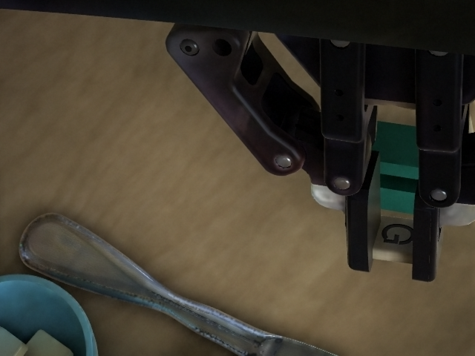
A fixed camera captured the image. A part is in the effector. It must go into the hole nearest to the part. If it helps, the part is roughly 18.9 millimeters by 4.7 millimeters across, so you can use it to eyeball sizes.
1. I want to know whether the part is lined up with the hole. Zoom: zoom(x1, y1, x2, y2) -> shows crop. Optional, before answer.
zoom(315, 130, 475, 290)
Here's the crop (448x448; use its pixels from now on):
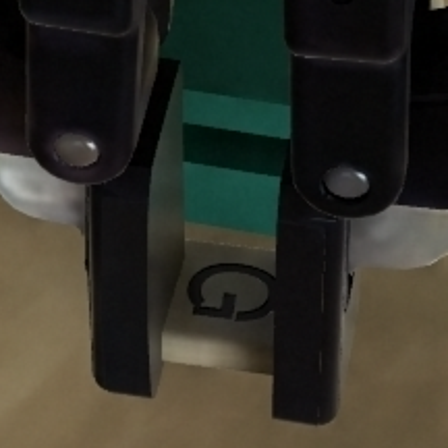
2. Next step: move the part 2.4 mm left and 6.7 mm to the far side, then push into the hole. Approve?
No. Tilt the part's back end 3.7° to the far side, pivoting on its leading end. Roll it 3.5° clockwise, as seen from its back end. Then make that move, and slide it straight in.
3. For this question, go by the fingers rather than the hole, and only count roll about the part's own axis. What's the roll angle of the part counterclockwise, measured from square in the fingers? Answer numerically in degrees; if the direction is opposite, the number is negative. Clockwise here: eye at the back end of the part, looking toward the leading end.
-0.1
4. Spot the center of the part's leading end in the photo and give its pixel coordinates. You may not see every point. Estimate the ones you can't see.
(244, 256)
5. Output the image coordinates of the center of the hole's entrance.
(248, 152)
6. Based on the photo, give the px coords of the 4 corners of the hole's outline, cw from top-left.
(171, 120), (330, 145), (324, 184), (168, 159)
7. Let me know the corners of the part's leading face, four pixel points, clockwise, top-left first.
(170, 233), (320, 251), (319, 280), (170, 261)
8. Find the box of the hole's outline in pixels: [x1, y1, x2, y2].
[168, 120, 330, 184]
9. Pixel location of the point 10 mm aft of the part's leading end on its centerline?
(233, 309)
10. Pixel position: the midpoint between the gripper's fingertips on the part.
(225, 352)
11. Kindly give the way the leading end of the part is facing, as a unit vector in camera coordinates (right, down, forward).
[0.27, -0.61, 0.74]
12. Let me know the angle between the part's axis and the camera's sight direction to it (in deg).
41.3°
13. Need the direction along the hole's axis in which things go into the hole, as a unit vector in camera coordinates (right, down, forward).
[0.27, -0.66, 0.70]
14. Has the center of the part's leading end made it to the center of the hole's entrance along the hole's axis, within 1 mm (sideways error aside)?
no
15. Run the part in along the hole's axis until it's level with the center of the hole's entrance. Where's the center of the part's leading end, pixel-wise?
(273, 120)
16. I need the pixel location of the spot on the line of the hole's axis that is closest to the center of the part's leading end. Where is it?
(218, 289)
